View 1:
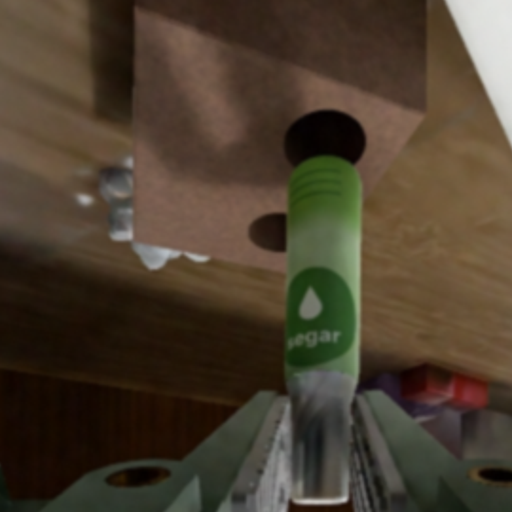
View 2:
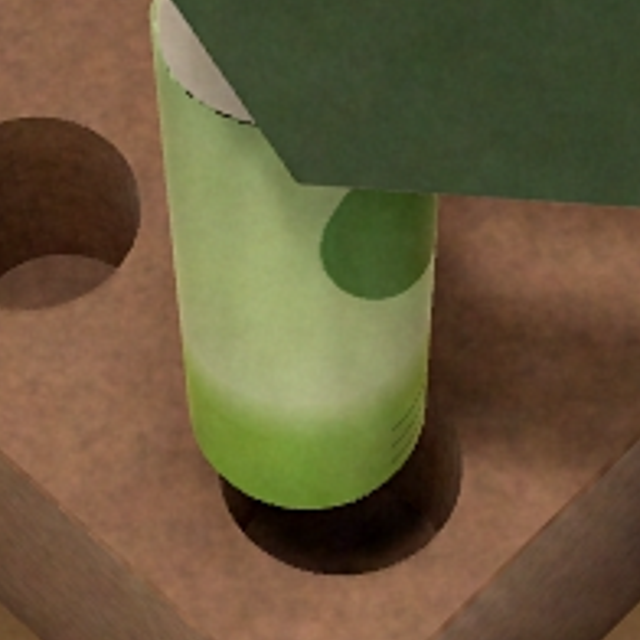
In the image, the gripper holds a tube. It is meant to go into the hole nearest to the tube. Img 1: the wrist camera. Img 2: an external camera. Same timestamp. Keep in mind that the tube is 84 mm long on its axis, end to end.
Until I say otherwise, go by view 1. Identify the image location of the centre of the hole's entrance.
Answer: (324, 145)
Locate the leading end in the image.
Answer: (324, 181)
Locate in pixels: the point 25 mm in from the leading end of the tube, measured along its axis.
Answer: (324, 276)
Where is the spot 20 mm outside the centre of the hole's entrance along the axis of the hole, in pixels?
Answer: (324, 224)
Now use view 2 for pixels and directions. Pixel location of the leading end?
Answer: (306, 412)
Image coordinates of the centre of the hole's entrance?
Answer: (339, 462)
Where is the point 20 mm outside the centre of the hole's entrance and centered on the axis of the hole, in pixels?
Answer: (337, 344)
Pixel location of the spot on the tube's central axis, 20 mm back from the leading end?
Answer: (304, 288)
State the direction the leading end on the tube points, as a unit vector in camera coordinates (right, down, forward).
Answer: [0.15, 0.43, 0.89]
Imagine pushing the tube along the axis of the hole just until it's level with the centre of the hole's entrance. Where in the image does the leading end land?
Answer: (308, 451)
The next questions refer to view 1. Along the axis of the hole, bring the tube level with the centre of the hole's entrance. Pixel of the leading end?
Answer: (324, 154)
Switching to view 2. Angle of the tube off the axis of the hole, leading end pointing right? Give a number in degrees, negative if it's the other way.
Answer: -1
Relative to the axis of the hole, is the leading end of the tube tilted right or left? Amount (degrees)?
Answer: left, 1 degree
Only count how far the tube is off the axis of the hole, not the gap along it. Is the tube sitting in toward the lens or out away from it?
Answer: out
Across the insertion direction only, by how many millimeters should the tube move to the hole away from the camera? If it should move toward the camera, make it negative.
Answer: -1.1 mm
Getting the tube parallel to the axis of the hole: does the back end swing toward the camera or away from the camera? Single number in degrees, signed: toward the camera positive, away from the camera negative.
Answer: -1
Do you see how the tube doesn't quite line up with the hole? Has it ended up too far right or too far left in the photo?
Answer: It's ended up too far left.
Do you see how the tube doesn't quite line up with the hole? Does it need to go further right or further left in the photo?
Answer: It needs to go further right.
